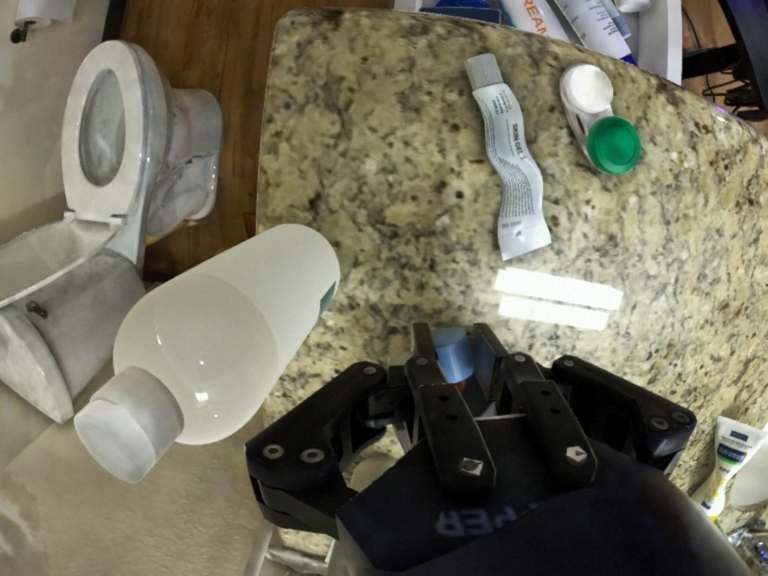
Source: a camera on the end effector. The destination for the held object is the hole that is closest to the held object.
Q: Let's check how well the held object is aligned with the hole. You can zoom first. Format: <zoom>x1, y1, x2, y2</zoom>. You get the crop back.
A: <zoom>390, 330, 520, 460</zoom>
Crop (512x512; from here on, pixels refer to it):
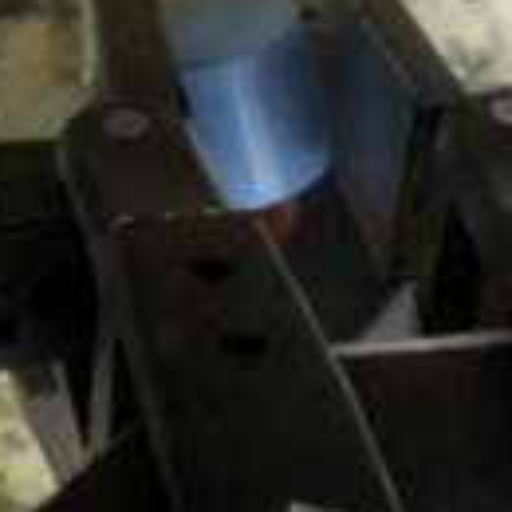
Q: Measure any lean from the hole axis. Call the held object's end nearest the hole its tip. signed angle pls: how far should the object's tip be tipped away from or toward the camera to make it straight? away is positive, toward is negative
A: +3°
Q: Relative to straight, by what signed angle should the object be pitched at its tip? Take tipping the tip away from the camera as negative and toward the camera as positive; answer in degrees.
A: -3°
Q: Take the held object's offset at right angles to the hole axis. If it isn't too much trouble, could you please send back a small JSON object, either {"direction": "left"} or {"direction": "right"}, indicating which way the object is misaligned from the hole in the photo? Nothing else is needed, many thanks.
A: {"direction": "right"}
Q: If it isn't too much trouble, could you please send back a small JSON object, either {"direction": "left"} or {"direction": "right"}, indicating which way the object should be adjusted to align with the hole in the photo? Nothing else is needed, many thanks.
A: {"direction": "left"}
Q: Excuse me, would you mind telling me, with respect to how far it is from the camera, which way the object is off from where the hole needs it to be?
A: Too near the camera
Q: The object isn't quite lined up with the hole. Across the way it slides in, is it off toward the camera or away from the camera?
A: toward
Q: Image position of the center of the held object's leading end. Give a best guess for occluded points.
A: [253, 164]
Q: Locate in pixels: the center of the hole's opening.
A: [210, 223]
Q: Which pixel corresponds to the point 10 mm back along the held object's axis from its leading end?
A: [235, 95]
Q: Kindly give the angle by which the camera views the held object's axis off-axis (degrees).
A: 60°
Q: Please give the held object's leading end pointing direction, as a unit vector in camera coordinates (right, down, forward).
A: [0.29, 0.92, 0.24]
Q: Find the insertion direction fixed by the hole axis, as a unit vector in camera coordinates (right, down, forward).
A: [0.29, 0.91, 0.30]
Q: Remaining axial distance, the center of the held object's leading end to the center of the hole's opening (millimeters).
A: 9.0 mm
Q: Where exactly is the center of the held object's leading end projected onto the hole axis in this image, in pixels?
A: [195, 167]
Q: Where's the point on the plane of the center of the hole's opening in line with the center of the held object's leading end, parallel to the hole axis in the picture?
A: [267, 221]
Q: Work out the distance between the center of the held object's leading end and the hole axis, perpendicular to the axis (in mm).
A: 7.6 mm
